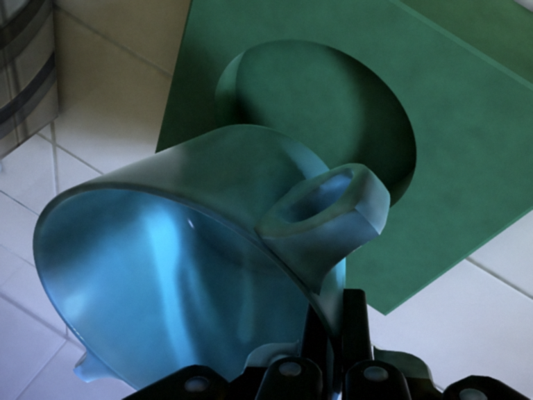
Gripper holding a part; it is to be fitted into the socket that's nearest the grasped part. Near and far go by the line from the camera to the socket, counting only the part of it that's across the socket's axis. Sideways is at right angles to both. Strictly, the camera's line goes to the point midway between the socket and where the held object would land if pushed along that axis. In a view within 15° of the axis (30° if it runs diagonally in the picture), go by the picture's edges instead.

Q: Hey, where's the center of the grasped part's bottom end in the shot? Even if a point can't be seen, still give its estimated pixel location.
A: (261, 200)
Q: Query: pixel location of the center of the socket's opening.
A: (307, 141)
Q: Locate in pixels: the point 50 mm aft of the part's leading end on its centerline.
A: (200, 290)
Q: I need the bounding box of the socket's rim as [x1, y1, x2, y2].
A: [213, 39, 416, 222]
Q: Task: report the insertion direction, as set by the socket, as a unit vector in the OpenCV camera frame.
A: [0.45, -0.64, 0.63]
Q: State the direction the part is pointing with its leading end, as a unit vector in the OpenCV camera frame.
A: [0.37, -0.56, 0.74]
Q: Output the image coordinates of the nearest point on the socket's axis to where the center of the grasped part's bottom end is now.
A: (291, 164)
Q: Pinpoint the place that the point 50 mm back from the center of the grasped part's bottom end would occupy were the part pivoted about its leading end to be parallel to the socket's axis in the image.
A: (191, 300)
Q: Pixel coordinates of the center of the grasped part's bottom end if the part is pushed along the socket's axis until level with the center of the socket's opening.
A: (277, 178)
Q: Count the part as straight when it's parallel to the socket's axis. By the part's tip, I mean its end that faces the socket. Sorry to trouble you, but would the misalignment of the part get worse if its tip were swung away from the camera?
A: Yes
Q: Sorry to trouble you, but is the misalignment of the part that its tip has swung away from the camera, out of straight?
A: Yes
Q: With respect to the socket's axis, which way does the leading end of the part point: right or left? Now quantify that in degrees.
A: Left, 1°
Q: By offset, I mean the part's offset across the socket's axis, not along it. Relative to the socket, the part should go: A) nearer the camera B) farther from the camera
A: A
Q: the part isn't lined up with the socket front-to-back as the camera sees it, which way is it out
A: back, away from the camera
